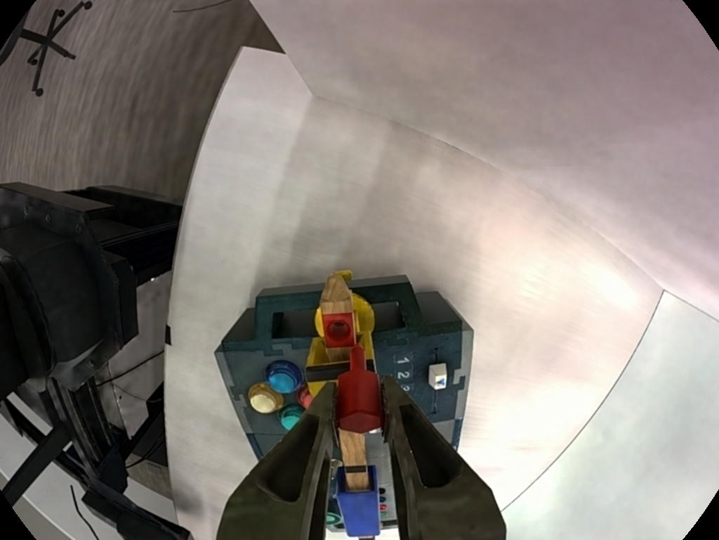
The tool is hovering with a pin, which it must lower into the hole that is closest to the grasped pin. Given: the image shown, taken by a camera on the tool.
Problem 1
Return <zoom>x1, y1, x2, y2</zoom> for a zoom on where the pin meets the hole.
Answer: <zoom>300, 280, 420, 400</zoom>
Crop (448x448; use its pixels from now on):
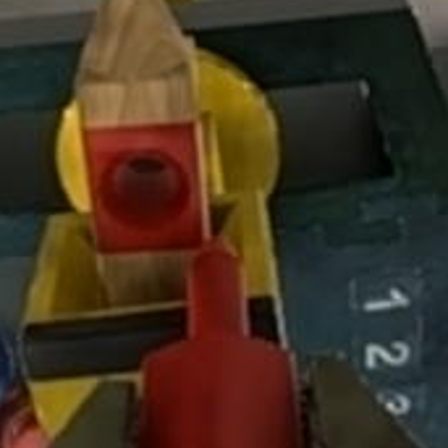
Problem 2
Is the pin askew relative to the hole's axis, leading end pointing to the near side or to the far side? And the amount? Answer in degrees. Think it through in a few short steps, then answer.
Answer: If it were straight, the pin would be seen about 30° from end-on
It's seen about 45° from end-on
Its rear end leans 45 - 30 = 15° to the far side, so its leading end points to the near side
So: 15° to the near side
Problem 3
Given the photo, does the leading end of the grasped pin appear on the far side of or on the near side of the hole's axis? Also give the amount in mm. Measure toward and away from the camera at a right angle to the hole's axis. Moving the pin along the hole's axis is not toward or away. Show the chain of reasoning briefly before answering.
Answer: Leading end at (215, 243), hole at (144, 190)
Gap along the axis ≈ 10.7 mm
Pushed straight in, it lands at (214, 205)
Its miss has a component of 12.8 px to the far side
Scale that way ≈ 6.35 px/mm
Offset = 12.8 / 6.35 = 2.0 mm
So: 2.0 mm to the far side
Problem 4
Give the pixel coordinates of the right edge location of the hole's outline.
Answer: (186, 191)
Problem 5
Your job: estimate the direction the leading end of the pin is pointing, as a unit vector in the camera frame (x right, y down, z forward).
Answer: [-0.03, -0.50, 0.87]
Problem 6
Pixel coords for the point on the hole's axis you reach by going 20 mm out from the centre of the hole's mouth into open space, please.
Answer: (138, 264)
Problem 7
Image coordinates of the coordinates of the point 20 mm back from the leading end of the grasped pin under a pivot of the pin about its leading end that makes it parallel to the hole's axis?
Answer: (219, 329)
